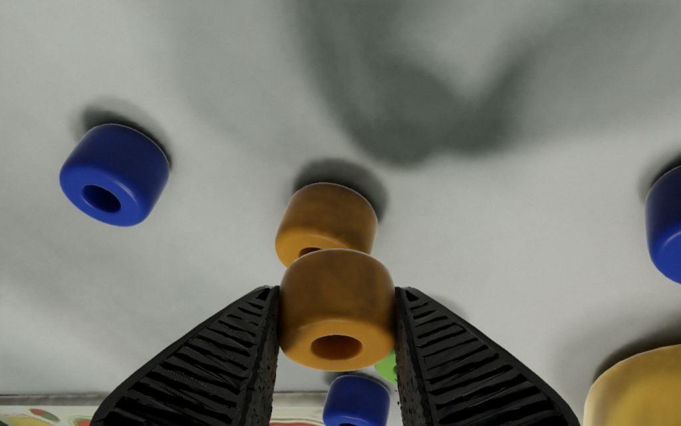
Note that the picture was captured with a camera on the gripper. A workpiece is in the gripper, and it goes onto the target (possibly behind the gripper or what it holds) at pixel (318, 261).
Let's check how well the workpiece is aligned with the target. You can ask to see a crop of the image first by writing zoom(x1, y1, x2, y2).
zoom(180, 90, 510, 420)
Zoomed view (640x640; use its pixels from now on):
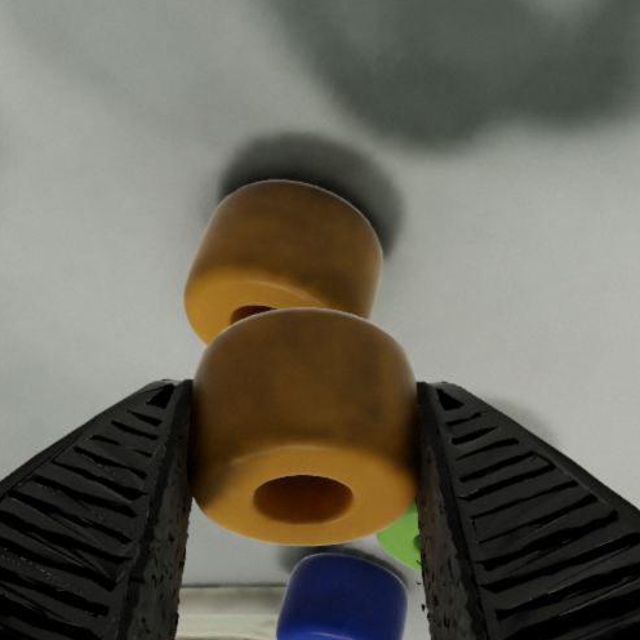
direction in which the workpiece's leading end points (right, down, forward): [0.01, -0.77, 0.64]
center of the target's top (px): [267, 331]
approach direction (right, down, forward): [0.24, -0.74, 0.62]
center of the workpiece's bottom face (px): [305, 364]
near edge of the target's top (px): [282, 281]
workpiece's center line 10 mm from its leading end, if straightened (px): [285, 430]
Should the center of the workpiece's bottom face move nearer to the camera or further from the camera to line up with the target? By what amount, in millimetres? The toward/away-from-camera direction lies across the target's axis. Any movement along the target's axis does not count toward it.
further, 18.5 mm
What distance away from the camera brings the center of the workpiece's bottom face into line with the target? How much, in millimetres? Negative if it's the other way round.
18.5
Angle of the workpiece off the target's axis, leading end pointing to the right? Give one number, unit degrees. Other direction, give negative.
-13
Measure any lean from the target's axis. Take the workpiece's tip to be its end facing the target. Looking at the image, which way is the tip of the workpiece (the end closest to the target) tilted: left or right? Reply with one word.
left
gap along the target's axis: 15.4 mm
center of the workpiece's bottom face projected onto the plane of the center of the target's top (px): [332, 271]
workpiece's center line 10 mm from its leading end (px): [304, 432]
